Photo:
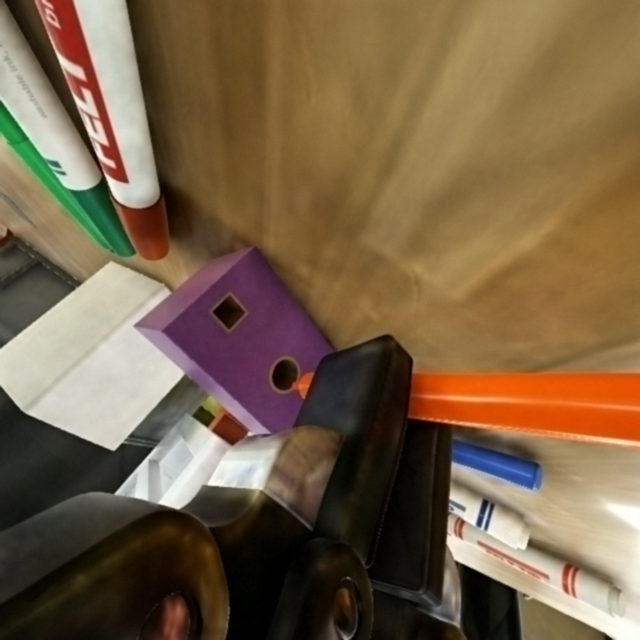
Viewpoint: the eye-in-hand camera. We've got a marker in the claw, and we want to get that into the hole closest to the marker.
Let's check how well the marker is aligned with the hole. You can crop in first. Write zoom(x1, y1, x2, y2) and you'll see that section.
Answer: zoom(230, 340, 330, 440)
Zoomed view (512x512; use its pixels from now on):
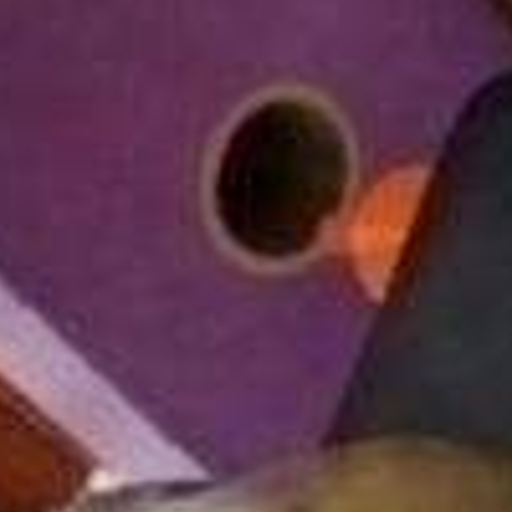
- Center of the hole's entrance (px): [283, 178]
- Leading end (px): [327, 231]
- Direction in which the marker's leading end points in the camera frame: [-0.60, 0.13, 0.79]
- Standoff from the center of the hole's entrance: 9.1 mm
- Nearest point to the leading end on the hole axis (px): [362, 200]
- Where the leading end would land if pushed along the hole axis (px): [249, 207]
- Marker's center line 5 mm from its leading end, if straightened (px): [375, 245]

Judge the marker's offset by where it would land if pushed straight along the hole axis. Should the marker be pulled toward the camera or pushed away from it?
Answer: pushed

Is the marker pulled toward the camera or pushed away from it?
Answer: pulled

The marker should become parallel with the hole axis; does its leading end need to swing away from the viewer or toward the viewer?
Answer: Toward

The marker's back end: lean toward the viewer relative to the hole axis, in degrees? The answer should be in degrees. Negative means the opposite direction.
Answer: 7
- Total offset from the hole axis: 3.3 mm
